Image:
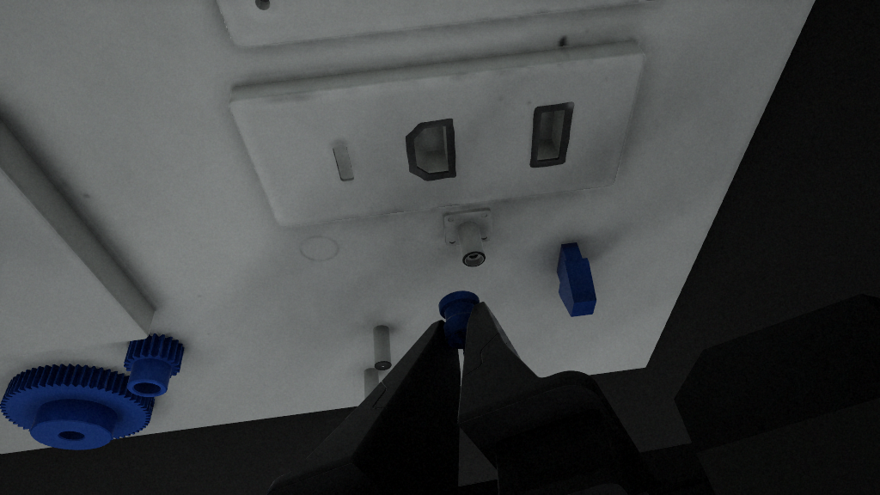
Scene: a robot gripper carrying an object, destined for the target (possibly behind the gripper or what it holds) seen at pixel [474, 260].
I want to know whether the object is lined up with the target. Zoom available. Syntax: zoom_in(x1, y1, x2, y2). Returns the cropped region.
zoom_in(390, 230, 510, 350)
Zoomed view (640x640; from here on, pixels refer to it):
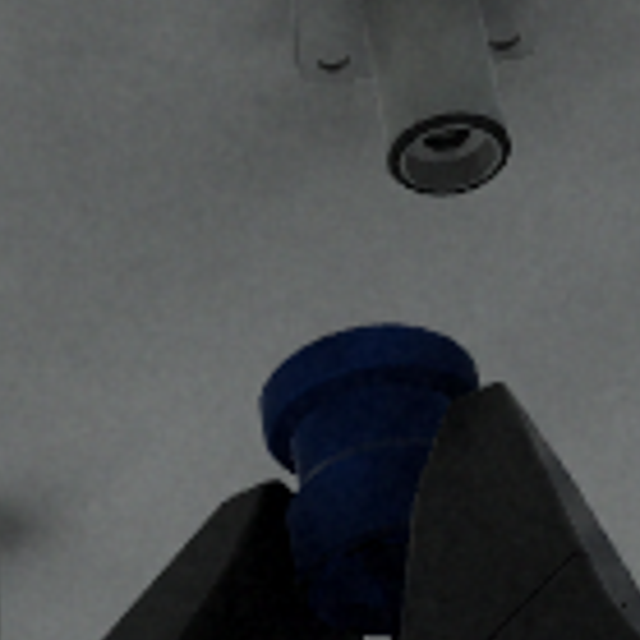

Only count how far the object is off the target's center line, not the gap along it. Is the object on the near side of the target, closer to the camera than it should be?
No

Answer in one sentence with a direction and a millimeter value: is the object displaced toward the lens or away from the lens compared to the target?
It is displaced 3 mm away from the lens.

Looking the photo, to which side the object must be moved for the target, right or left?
Right

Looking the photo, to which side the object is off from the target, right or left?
Left

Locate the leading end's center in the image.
(367, 385)

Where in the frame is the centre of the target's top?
(450, 159)

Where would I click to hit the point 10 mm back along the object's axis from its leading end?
(392, 515)

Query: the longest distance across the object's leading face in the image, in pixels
221

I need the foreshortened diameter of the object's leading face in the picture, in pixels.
123

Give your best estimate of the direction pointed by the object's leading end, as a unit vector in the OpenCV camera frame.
[-0.14, -0.76, 0.64]

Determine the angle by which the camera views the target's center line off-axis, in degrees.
52

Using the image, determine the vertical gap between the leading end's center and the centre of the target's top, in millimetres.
14

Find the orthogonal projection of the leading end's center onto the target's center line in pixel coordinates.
(485, 332)

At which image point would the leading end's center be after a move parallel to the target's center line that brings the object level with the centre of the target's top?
(338, 212)

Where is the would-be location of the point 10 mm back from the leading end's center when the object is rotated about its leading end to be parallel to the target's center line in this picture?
(388, 514)
